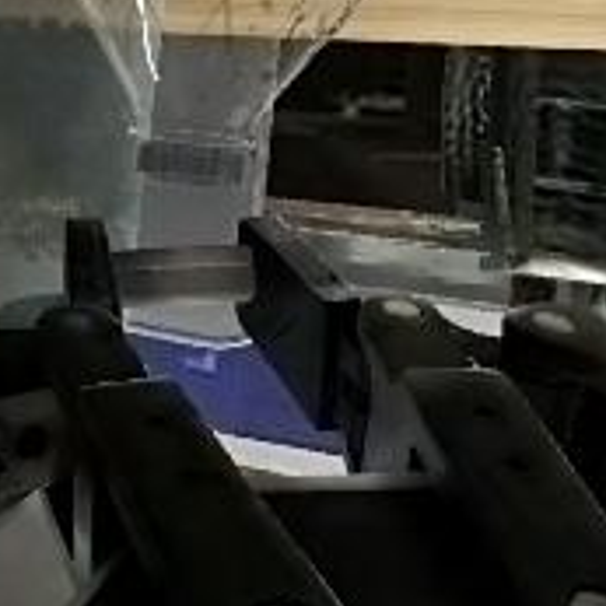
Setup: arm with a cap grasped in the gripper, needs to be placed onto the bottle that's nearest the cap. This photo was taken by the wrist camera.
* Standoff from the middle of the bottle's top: 14 mm
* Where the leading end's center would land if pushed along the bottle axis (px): [185, 172]
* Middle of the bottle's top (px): [186, 179]

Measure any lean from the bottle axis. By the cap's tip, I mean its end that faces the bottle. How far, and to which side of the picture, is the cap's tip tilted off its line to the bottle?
11° to the left
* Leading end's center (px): [177, 250]

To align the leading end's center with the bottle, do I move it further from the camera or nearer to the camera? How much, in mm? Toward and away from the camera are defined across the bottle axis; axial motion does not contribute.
Unclear from this view: somewhere between 1 mm further and 30 mm further. I'd look again from closer, or from another side.
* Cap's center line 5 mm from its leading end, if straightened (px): [174, 277]
